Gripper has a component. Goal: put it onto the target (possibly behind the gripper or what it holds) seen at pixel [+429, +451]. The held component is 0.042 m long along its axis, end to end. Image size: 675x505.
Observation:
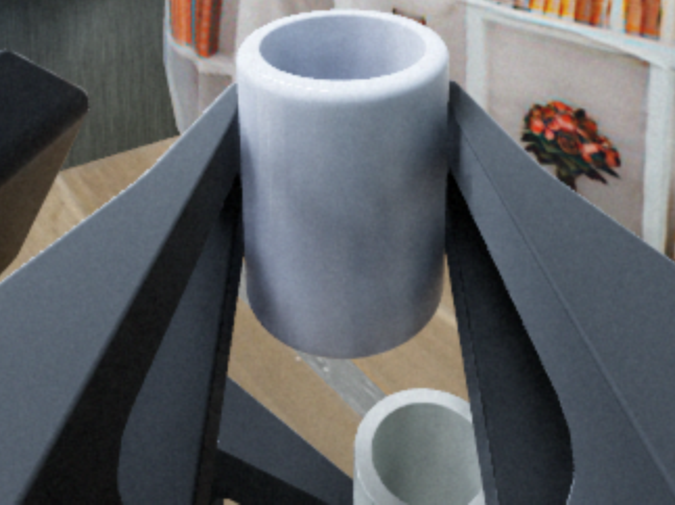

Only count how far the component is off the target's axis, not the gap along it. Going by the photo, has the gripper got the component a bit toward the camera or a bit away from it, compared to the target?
A bit away from the camera, 1.3 mm.
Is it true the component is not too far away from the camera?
No
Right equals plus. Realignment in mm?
14.3 mm
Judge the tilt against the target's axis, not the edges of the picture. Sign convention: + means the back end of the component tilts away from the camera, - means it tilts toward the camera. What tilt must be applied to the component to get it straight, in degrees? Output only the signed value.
+6
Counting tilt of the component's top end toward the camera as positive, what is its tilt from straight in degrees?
6°
